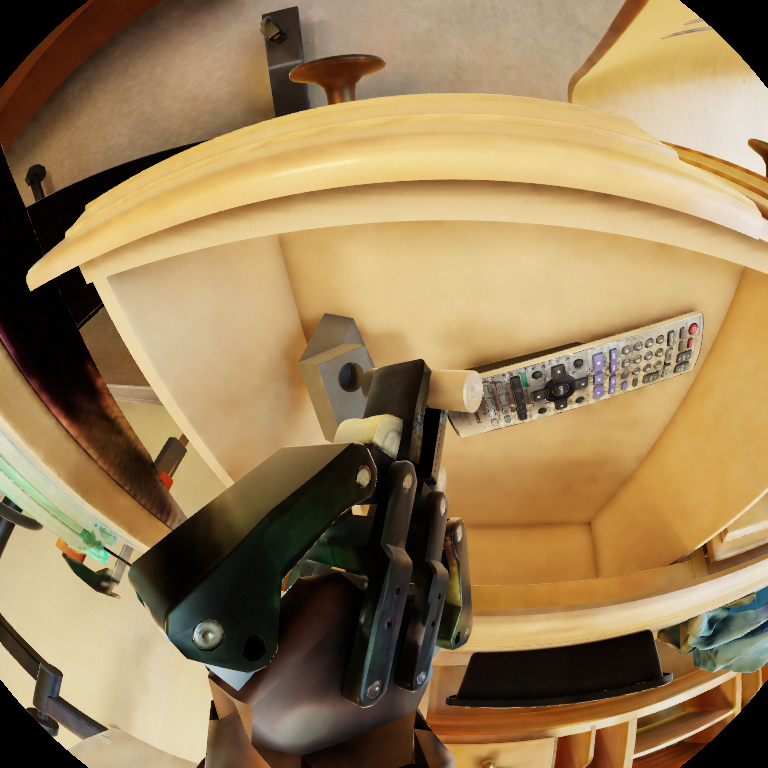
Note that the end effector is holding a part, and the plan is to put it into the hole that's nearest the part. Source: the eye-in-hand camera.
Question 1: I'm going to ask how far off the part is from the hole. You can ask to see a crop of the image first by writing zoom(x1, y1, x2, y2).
zoom(290, 290, 490, 490)
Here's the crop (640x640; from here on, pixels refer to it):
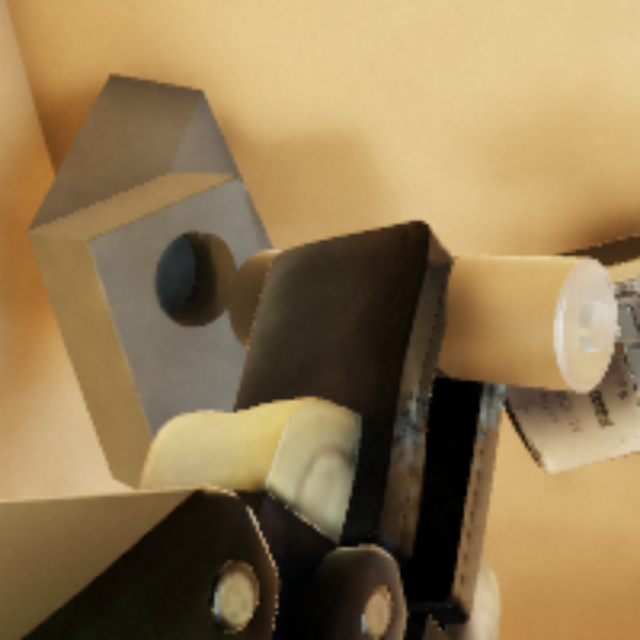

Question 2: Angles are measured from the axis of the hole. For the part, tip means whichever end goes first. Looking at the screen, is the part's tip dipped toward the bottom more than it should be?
Yes

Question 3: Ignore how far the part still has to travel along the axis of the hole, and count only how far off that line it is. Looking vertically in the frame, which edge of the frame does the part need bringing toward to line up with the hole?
The top edge

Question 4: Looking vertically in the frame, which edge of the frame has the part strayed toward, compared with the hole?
The bottom edge

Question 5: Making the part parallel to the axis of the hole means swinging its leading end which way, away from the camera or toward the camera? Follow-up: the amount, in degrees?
Away, 7.9 deg

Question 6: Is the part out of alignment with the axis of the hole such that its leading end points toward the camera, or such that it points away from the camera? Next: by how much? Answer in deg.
Toward, 7.9 deg

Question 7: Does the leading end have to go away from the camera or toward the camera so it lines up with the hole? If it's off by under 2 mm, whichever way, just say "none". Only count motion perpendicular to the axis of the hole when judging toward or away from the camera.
Away

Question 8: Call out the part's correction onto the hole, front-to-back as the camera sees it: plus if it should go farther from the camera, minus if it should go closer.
+6.2 mm

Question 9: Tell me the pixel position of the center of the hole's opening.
(196,279)

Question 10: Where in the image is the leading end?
(265,303)

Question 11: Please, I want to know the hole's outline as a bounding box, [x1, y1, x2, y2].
[154, 230, 236, 327]

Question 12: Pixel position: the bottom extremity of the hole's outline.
(188,327)

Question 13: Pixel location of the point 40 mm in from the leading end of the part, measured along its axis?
(525,321)

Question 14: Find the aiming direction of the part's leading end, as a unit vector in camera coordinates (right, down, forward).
[-0.73, -0.05, 0.68]

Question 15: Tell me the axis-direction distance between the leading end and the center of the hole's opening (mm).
27.1 mm

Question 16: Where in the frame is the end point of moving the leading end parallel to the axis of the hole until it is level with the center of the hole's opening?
(161,283)
